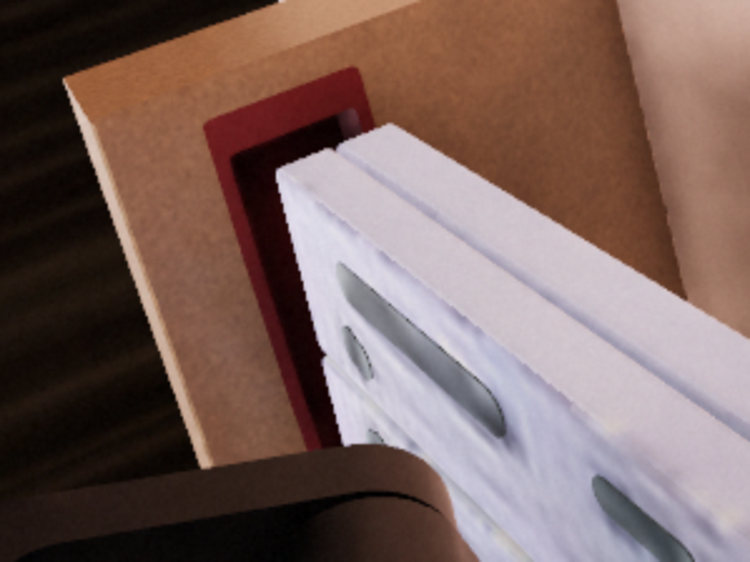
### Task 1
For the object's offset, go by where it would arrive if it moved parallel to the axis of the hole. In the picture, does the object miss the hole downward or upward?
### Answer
It misses upward in the picture.
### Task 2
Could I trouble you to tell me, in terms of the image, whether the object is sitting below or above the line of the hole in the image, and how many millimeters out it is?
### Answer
Above, 3.1 mm
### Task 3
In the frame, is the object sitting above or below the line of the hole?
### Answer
Above
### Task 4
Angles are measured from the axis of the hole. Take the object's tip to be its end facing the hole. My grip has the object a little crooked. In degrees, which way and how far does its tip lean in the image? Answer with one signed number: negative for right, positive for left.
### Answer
7°
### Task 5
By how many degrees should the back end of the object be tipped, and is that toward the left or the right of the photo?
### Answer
7°, toward the left.
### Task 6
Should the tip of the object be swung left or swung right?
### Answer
It should be swung right.
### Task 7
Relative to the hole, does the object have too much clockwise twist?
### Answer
Yes.
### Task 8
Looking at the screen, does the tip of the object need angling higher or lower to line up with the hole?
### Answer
Lower
